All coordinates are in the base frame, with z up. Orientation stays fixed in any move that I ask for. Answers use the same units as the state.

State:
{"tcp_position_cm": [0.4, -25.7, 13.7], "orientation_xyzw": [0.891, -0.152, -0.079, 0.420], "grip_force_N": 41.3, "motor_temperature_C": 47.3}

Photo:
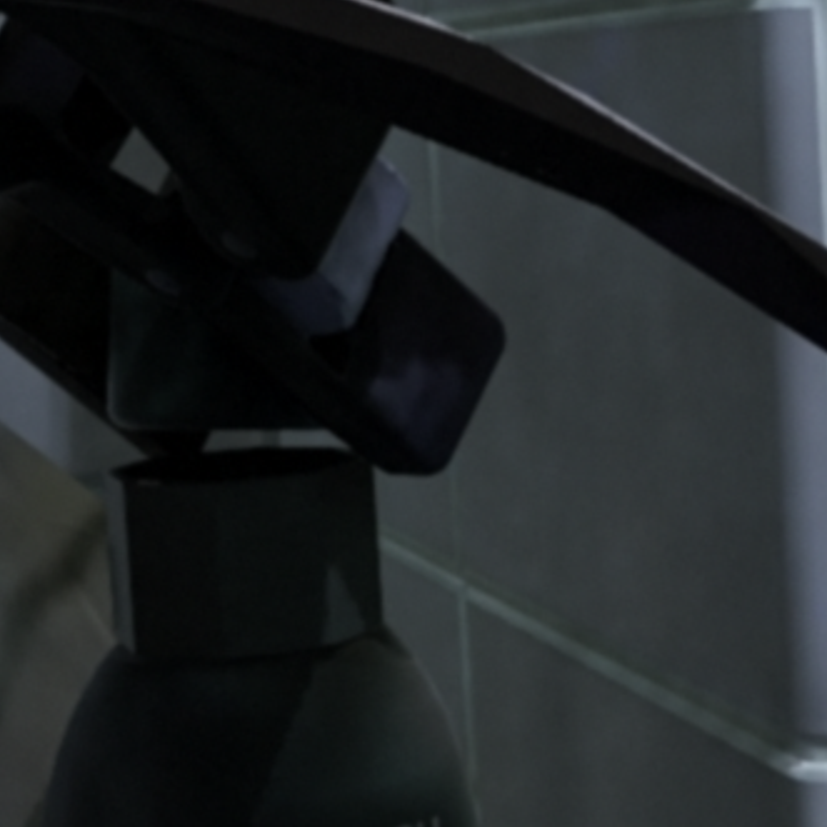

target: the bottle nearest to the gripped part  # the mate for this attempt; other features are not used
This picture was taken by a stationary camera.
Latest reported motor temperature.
47.3 C
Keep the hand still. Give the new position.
[0.4, -25.7, 13.7]
